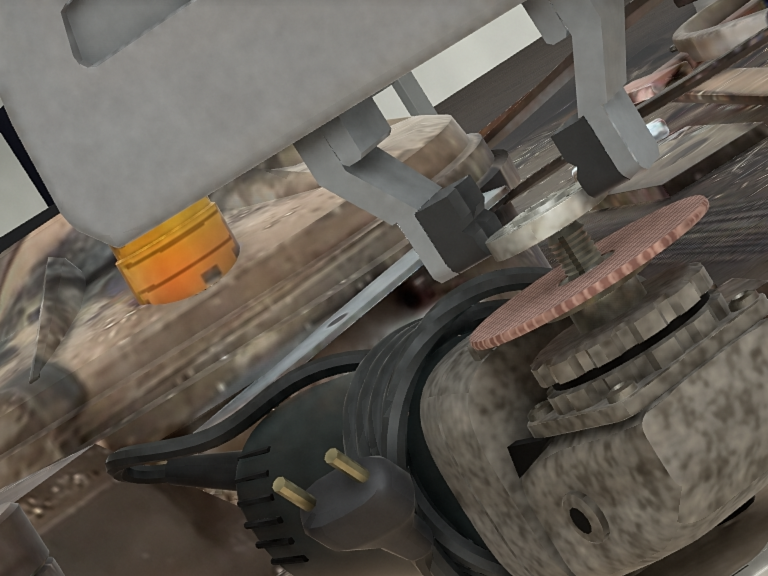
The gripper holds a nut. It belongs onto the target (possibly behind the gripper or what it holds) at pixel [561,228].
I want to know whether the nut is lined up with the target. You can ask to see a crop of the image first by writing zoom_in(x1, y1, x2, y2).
zoom_in(480, 150, 650, 320)
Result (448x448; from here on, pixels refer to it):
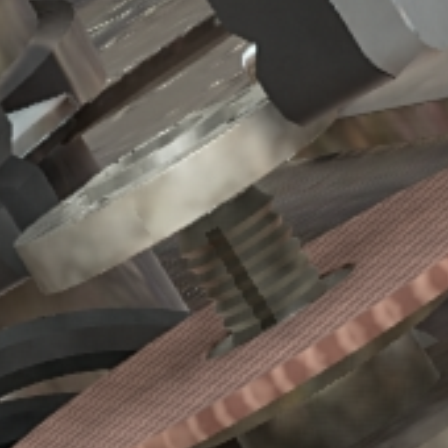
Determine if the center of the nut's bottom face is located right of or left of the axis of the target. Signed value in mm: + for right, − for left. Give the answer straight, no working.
-1.6
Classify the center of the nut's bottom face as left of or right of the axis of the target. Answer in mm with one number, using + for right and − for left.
-1.6
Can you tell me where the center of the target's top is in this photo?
x=214, y=206
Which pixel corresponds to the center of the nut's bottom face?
x=190, y=203
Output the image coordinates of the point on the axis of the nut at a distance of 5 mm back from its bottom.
x=160, y=154
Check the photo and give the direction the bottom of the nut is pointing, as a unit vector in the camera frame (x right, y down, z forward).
[0.53, 0.85, 0.08]
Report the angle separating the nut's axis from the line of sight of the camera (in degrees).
84
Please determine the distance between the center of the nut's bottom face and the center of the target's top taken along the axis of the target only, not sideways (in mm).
1.6
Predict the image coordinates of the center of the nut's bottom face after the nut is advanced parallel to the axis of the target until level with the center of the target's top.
x=199, y=219
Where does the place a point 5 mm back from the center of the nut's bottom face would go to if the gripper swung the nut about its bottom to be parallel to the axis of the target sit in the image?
x=160, y=154
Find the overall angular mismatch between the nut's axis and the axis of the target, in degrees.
0
